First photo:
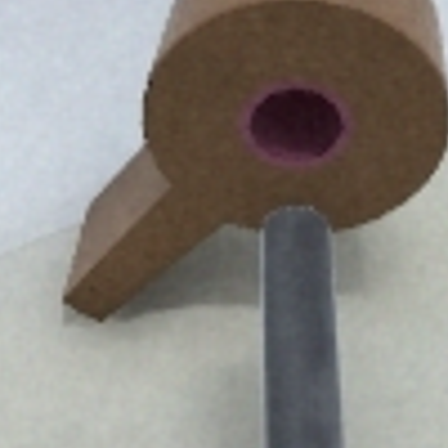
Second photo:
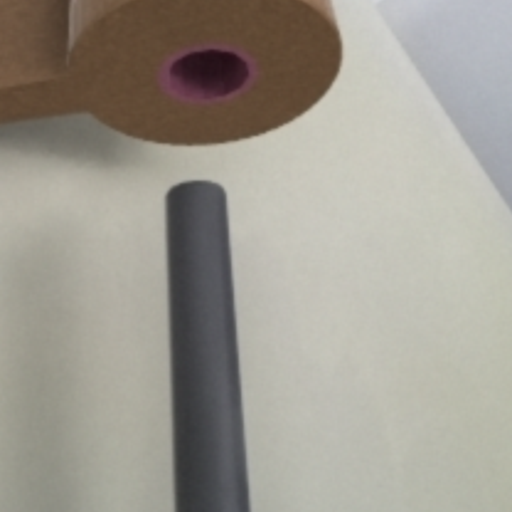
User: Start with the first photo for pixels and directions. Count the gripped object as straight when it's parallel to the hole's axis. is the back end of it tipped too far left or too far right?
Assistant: right

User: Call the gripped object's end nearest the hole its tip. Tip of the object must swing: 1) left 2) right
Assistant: 2

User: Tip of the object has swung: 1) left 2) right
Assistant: 1

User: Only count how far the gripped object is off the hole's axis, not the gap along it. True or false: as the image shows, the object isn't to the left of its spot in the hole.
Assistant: True

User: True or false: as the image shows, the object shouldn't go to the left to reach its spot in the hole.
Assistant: False

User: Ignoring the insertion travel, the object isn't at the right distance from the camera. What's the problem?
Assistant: It's too far from the camera.

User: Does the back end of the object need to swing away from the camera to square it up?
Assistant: No

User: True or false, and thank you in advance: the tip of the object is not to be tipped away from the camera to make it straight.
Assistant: False
